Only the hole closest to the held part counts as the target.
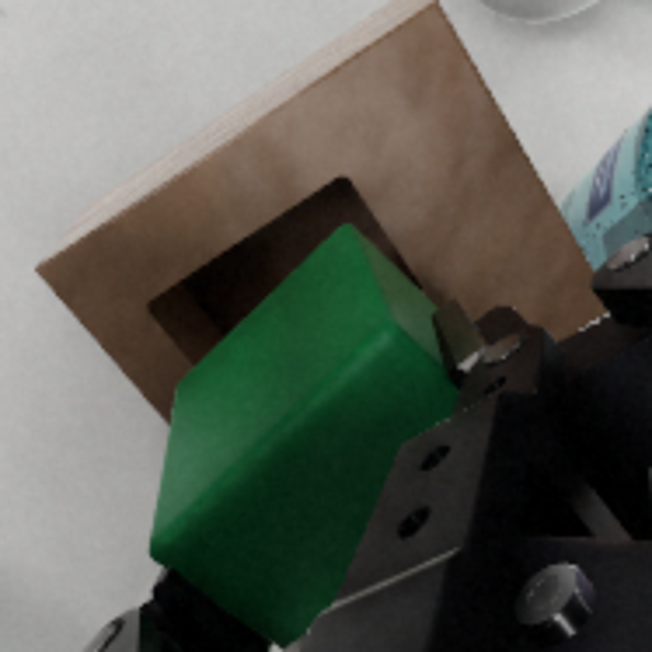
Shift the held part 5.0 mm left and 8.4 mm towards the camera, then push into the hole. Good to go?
No. Roll the held part 11° clockwise, as seen from its tail end. Then make that move, and guide it straight in.
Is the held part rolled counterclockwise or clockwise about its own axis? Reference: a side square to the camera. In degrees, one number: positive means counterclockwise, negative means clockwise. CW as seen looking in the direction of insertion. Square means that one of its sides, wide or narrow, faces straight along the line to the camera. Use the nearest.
31
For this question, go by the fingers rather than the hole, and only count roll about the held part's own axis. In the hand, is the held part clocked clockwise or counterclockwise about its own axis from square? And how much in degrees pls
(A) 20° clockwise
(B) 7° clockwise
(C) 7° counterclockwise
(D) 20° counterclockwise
C
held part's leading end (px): (342, 376)
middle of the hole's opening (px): (310, 330)
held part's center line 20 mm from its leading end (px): (356, 428)
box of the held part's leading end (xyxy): [173, 217, 502, 516]
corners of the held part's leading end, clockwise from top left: (173, 384), (345, 217), (502, 368), (340, 516)
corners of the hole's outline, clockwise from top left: (143, 305), (344, 172), (466, 353), (280, 471)
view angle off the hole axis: 25°
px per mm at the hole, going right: 4.6
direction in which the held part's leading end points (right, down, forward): [-0.13, -0.28, 0.95]
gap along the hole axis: 7.4 mm
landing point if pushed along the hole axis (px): (339, 359)
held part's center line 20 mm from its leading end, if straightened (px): (354, 428)
